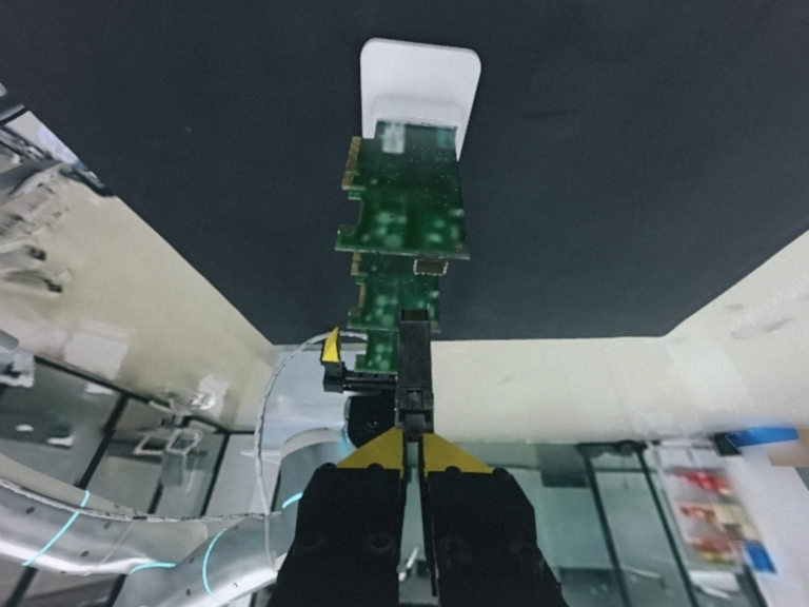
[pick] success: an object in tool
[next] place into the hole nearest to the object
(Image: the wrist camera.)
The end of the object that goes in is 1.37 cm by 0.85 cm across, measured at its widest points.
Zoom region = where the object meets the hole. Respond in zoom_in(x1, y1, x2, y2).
zoom_in(290, 190, 480, 380)
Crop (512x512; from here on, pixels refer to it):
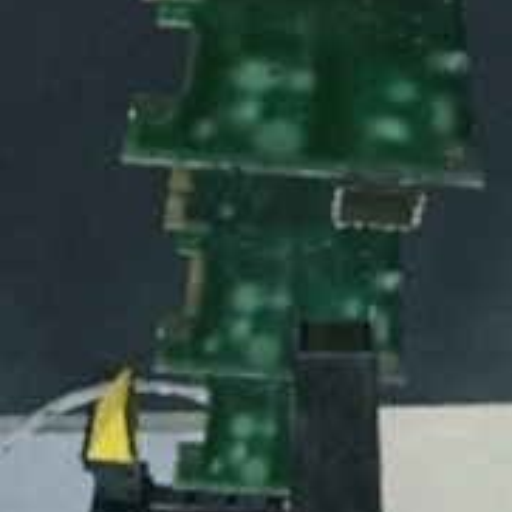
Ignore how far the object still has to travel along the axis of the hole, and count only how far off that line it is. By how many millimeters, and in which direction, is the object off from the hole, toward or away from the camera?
5 mm away from the camera
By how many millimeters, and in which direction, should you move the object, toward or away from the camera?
5 mm toward the camera
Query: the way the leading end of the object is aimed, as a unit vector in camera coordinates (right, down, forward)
[0.02, -0.79, 0.61]
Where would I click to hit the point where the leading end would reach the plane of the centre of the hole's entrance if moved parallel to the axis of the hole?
[336, 227]
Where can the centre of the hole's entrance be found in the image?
[377, 208]
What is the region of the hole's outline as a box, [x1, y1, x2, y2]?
[336, 187, 421, 228]
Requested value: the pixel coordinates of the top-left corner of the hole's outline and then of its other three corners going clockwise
[342, 187], [421, 193], [411, 228], [336, 223]
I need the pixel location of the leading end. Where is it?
[336, 317]
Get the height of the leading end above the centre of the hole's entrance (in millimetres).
20 mm
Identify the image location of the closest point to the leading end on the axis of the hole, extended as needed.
[380, 300]
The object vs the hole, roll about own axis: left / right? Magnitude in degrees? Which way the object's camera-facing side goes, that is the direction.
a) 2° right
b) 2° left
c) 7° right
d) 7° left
d
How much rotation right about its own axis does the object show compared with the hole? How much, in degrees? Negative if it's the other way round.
-7
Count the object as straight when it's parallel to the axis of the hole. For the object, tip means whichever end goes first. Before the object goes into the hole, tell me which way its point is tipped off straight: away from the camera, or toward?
Away
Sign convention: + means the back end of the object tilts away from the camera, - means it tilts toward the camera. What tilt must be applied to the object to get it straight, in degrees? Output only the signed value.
+4
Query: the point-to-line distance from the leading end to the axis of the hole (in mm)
9 mm
